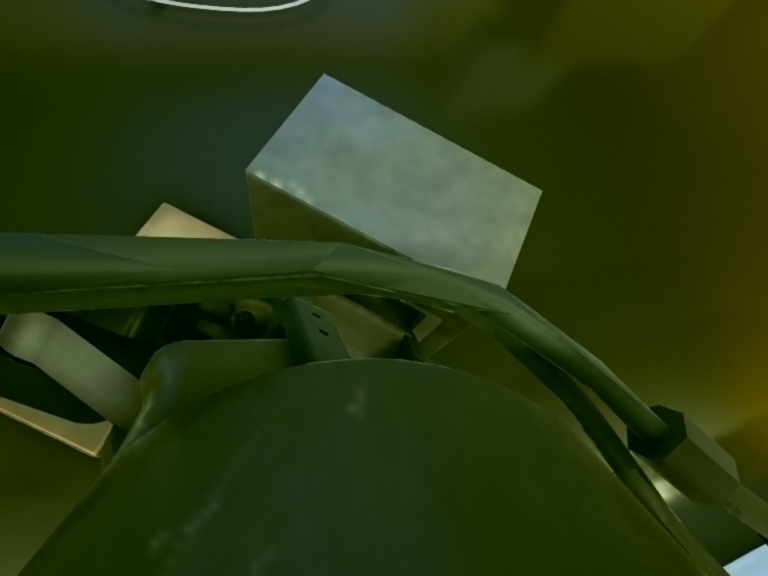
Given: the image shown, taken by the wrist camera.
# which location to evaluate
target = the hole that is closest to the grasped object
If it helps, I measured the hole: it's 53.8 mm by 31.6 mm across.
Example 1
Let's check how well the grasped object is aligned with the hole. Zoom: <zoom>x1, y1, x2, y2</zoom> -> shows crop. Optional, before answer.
<zoom>250, 110, 510, 370</zoom>
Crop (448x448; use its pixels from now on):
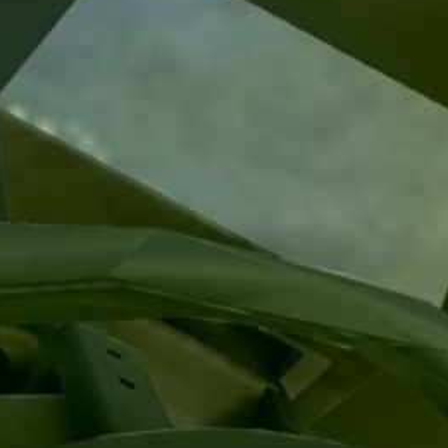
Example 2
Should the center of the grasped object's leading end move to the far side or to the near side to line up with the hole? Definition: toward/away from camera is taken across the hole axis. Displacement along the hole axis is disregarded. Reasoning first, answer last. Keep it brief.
Leading end at (181, 347), hole at (194, 323)
Gap along the axis ≈ 10.3 mm
Pushed straight in, it lands at (200, 312)
Its miss has a component of 12.1 px to the near side
Scale that way ≈ 1.55 px/mm
Offset = 12.1 / 1.55 = 7.8 mm
=> Far side
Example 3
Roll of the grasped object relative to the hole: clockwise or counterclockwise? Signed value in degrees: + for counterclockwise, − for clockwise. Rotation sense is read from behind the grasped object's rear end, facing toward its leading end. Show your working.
Across its leading end, its midline runs from (94, 296) to (263, 395)
Matched to the hole, that would run from (93, 302) to (269, 392)
So it's rolled about 11° clockwise
=> -11
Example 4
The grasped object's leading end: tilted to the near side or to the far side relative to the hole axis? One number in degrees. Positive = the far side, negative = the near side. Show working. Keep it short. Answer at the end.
If it were straight, the grasped object would be seen about 70° from end-on
It's seen about 72° from end-on
Its rear end leans 72 - 70 = 2° to the far side, so its leading end points to the near side
=> -2
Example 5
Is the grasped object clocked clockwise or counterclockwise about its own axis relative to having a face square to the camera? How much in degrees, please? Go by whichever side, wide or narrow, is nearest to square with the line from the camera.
Clockwise, 9°
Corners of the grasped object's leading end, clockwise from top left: (105, 282), (284, 388), (244, 401), (85, 309)
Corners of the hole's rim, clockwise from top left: (104, 246), (305, 353), (271, 389), (98, 297)
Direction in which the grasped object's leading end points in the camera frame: [0.42, -0.83, 0.38]
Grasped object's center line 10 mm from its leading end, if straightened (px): (162, 382)
